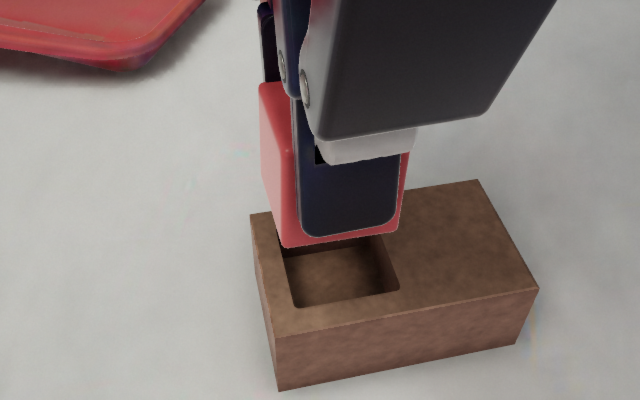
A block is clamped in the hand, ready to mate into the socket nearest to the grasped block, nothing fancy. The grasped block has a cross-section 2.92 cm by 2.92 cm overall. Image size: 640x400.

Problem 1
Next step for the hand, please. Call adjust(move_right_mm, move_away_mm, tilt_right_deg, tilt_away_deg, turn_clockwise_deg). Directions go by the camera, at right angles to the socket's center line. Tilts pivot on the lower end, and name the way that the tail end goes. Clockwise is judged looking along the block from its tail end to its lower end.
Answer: adjust(3.2, 1.8, -1, -5, 2)

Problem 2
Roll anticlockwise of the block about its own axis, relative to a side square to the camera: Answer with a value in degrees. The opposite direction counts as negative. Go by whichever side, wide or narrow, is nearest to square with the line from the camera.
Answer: +17
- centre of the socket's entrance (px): x=335, y=257
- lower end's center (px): x=326, y=203
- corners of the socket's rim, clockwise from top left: x=275, y=226, x=371, y=211, x=401, y=289, x=294, y=309
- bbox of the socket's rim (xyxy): [275, 211, 401, 309]
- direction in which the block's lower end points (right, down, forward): [-0.04, 0.75, 0.66]
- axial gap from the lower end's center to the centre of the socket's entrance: 24.1 mm
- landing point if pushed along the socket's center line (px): x=324, y=261
